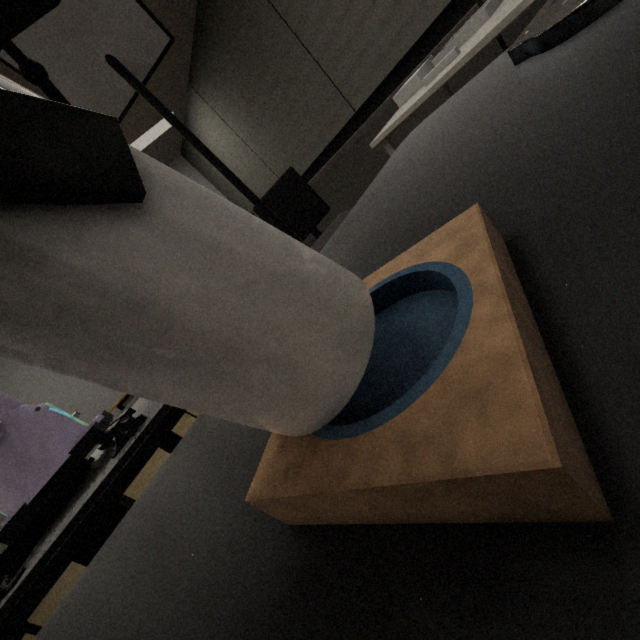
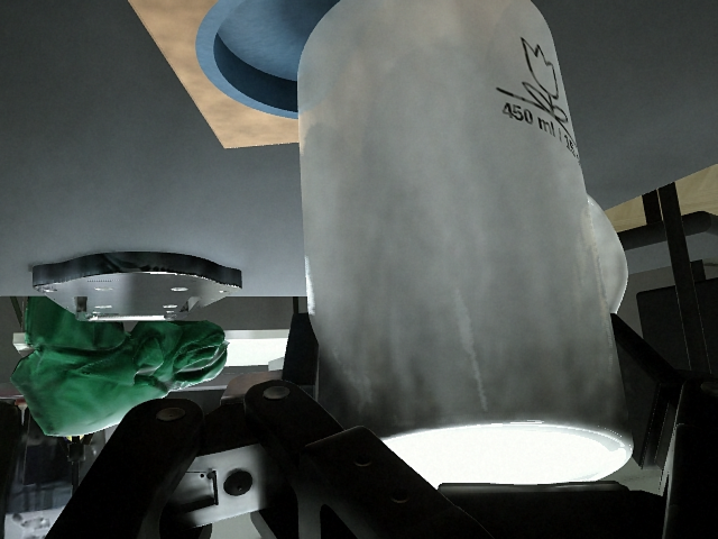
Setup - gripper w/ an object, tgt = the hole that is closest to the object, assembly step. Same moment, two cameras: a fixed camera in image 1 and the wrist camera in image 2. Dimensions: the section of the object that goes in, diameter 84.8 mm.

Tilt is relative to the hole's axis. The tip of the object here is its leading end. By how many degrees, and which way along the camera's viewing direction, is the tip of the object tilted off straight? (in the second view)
20° away from the camera
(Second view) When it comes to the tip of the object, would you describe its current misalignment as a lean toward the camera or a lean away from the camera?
Away
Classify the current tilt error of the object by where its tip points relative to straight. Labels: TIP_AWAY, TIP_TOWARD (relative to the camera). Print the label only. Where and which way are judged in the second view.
TIP_AWAY
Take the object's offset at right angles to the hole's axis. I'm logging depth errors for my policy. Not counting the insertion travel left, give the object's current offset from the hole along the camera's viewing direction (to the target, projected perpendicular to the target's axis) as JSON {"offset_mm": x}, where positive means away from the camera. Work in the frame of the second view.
{"offset_mm": -2}
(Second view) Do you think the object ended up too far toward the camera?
Yes
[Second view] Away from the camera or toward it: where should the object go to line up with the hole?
Away from it
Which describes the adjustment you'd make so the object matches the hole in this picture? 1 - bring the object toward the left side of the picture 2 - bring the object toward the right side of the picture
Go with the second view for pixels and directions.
1
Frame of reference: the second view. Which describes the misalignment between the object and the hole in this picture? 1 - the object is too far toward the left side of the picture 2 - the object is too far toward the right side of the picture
2
